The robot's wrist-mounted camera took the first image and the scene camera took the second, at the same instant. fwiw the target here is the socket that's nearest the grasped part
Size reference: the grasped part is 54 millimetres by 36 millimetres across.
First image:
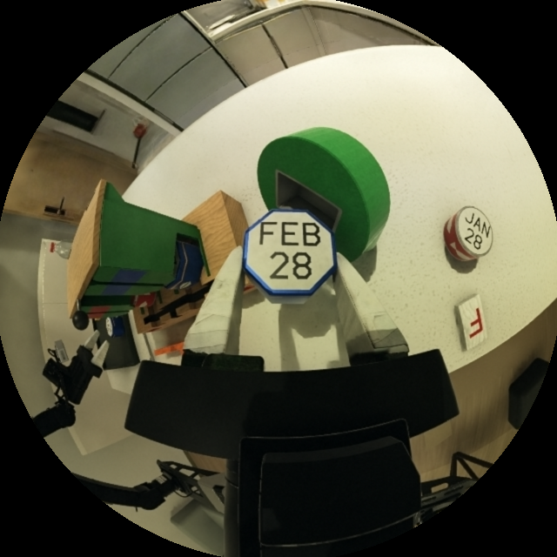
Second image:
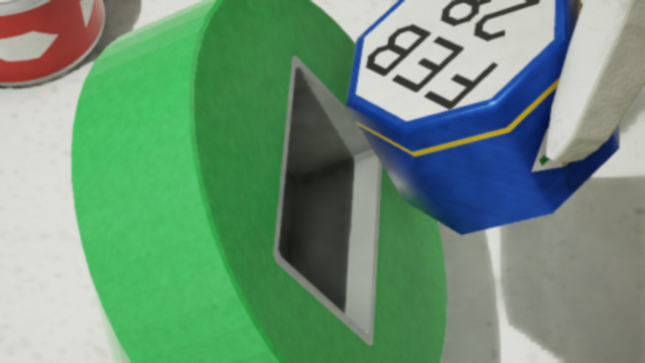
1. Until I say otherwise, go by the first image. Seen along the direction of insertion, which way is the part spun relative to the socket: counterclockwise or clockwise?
It's spun clockwise.
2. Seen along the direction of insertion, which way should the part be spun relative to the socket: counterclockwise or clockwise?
It should be spun counterclockwise.
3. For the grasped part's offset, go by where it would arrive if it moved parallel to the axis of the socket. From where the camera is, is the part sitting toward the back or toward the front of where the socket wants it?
front
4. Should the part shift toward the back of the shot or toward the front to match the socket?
Toward the back
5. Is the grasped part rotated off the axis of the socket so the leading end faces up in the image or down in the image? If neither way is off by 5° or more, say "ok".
ok
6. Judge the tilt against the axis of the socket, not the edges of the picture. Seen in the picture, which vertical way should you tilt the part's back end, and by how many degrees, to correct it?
Up, 3°
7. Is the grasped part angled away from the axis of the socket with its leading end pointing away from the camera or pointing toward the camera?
toward
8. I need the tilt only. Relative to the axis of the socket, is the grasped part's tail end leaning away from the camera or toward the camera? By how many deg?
away, 6°
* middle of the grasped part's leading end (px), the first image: [316, 233]
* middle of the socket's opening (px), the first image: [303, 207]
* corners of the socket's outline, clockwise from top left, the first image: [277, 171], [339, 209], [327, 243], [277, 206]
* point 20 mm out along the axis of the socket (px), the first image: [284, 220]
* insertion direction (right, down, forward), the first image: [0.72, -0.63, 0.30]
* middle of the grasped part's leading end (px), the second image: [380, 121]
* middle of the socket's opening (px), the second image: [332, 198]
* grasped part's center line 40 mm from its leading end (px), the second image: [537, 79]
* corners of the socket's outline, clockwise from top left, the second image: [296, 64], [379, 150], [369, 335], [278, 253]
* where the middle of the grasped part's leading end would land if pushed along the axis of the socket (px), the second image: [344, 135]
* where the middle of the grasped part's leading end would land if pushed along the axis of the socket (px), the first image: [325, 226]
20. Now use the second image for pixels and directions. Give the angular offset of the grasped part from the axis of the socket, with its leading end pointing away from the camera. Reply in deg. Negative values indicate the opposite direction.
-5
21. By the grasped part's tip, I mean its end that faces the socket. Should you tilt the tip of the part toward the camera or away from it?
away
